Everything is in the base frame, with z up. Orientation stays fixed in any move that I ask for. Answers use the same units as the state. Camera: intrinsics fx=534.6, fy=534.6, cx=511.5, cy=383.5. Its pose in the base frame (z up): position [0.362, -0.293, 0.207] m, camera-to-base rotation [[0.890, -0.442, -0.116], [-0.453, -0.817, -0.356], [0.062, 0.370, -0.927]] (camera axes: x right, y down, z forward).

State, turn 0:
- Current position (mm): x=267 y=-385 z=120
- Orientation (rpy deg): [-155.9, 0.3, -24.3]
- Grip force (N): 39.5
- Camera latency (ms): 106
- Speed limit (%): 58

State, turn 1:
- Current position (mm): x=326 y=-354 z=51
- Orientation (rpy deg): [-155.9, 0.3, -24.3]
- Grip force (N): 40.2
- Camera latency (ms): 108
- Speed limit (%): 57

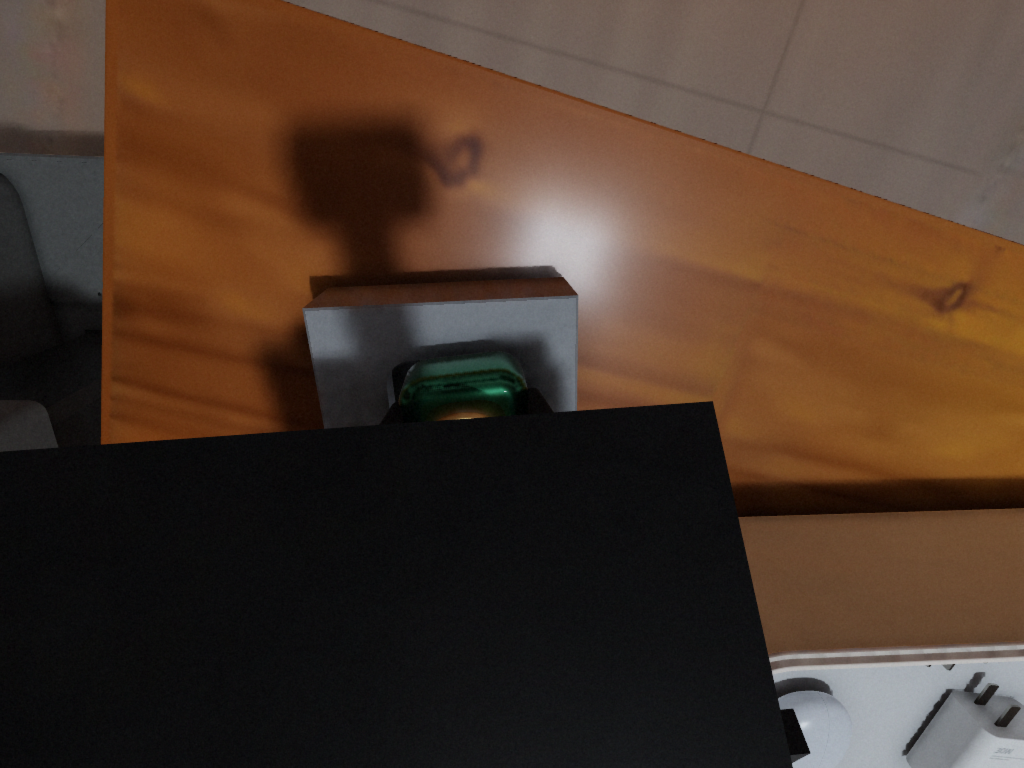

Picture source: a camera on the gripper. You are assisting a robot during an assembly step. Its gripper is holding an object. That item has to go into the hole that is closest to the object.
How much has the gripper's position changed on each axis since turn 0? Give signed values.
x=59 y=31 z=-69
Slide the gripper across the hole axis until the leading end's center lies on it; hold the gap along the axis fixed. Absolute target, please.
x=318 y=-354 z=51
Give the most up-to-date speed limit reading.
57%
